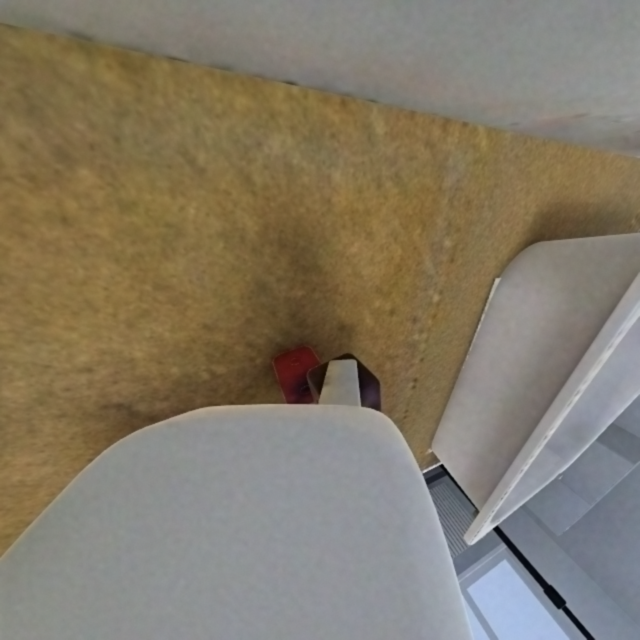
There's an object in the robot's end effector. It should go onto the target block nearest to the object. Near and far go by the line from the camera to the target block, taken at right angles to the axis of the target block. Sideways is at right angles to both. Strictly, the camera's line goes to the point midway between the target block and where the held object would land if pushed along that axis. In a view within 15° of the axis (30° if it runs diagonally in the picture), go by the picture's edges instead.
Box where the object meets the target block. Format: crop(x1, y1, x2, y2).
crop(280, 300, 410, 430)
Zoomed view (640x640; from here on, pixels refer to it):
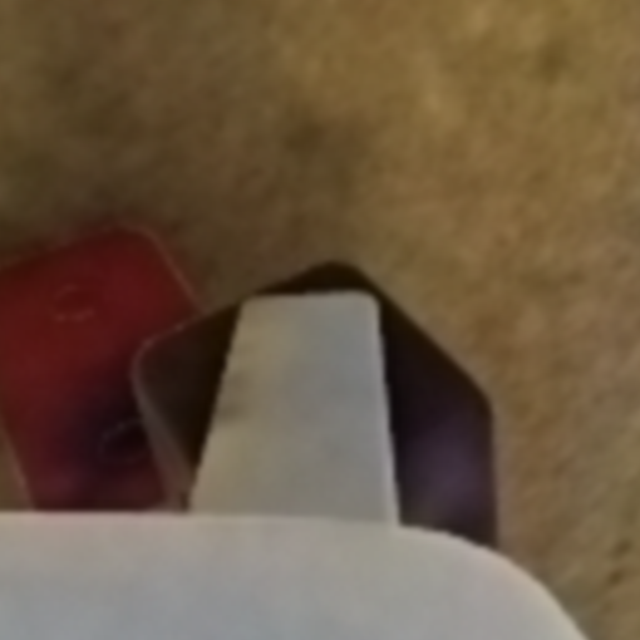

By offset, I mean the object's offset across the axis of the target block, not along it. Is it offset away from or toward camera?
Toward

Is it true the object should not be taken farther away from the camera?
No

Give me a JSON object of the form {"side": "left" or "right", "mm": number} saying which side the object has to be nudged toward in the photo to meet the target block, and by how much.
{"side": "left", "mm": 20.2}

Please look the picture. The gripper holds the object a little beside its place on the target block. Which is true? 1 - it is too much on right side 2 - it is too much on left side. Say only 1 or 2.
1

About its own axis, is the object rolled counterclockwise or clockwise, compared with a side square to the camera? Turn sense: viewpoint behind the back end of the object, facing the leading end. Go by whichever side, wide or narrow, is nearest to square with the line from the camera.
clockwise

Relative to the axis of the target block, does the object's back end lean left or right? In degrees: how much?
3° right
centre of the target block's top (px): (130,445)
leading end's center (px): (252,382)
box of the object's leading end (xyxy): [122, 244, 363, 513]
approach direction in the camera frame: [-0.37, -0.42, 0.83]
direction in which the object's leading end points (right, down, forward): [-0.42, -0.40, 0.82]
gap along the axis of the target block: 3.4 mm
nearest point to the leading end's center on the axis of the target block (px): (137,461)
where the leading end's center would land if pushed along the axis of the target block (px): (243,367)
